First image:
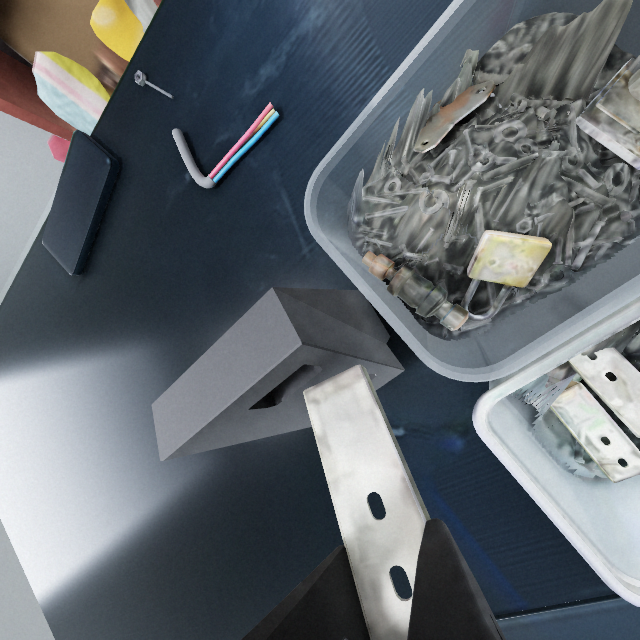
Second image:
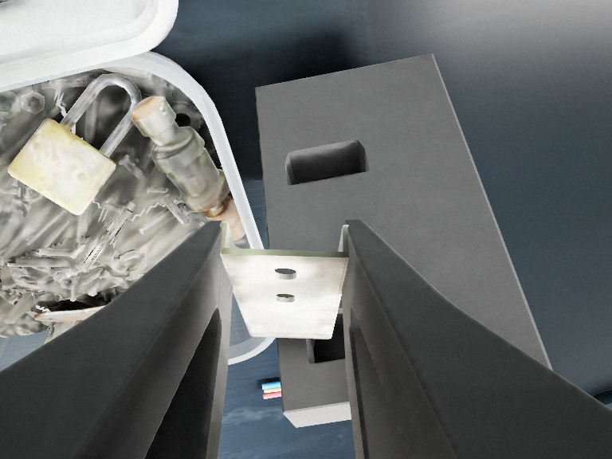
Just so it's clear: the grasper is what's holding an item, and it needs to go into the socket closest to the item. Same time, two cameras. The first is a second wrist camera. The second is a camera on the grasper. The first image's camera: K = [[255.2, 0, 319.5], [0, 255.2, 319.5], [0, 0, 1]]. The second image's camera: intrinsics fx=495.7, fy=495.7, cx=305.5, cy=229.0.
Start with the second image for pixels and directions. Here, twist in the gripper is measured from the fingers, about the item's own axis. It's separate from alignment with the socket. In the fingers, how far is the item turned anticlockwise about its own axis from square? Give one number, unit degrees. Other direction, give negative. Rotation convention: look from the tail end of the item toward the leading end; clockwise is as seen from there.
-2.7

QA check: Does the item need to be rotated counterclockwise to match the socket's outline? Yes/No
Yes

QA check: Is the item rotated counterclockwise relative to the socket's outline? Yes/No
No

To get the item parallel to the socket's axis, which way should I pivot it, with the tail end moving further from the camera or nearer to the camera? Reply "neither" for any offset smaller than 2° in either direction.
Further

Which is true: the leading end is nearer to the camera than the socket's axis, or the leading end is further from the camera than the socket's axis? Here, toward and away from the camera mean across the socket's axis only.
Further

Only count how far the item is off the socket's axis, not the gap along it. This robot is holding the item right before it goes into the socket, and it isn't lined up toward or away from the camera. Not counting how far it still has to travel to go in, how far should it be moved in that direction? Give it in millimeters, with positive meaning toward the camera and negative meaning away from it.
+4.8 mm

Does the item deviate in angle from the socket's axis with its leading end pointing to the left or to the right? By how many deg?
Left, 6.6°

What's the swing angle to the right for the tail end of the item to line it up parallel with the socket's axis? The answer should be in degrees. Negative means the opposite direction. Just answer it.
-6.6

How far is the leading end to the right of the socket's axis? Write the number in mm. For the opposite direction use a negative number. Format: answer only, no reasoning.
-15.1

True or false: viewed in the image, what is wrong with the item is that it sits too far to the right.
False
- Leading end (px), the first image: [335, 379]
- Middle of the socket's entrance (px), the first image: [287, 388]
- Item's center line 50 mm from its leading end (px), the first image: [410, 594]
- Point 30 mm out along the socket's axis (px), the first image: [329, 480]
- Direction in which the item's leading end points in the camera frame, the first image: [-0.29, -0.80, 0.53]
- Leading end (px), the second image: [291, 322]
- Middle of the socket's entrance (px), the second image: [355, 330]
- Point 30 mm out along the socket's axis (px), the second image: [347, 283]
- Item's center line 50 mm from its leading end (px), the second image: [285, 245]
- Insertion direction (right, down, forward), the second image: [0.14, 0.51, 0.85]
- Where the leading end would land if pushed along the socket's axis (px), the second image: [295, 331]
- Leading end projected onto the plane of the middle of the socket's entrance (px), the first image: [325, 361]

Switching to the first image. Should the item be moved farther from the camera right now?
Yes

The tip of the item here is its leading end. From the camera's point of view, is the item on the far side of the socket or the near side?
The near side

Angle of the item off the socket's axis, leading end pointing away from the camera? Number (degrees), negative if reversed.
2.2

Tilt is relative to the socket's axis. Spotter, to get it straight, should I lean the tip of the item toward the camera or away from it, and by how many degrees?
Toward the camera, 2.2°
